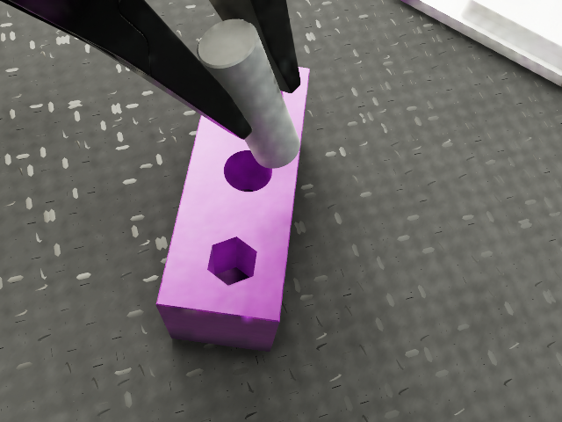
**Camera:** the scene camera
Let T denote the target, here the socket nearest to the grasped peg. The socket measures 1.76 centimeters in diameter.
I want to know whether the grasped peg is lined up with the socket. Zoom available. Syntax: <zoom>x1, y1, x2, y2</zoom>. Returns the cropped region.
<zoom>190, 0, 420, 230</zoom>
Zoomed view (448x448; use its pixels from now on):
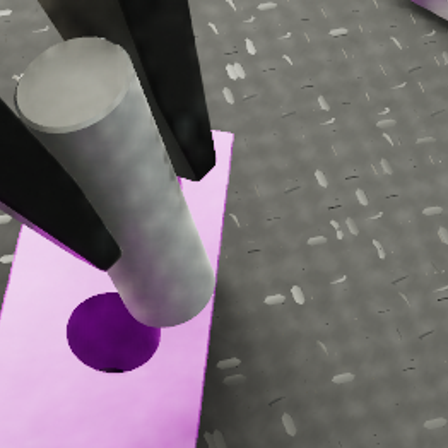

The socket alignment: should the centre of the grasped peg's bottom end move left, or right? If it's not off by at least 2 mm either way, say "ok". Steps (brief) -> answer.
Leading end at (169, 288), socket at (113, 331)
Gap along the axis ≈ 17.6 mm
Pushed straight in, it lands at (162, 341)
Its miss has a component of 49.6 px right
Scale that way ≈ 5.38 px/mm
Offset = 49.6 / 5.38 = 9.2 mm
=> left

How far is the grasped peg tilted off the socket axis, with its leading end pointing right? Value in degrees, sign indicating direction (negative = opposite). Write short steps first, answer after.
Leading end at (169, 288)
30 mm back along its center line: (116, 176)
If it were straight, that would be at (185, 171)
The difference has a component of 68.7 px left
At about 6.95 px/mm, that's 68.7 / 6.95 = 9.9 mm
Its back end leans asin(9.9 / 30) = 19° that way, so its leading end points right
=> 19

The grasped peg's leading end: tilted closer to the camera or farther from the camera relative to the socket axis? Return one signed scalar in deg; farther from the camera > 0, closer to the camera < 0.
1
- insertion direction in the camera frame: [-0.08, 0.45, 0.89]
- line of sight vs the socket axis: 31°
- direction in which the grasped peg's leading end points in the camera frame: [0.25, 0.43, 0.87]
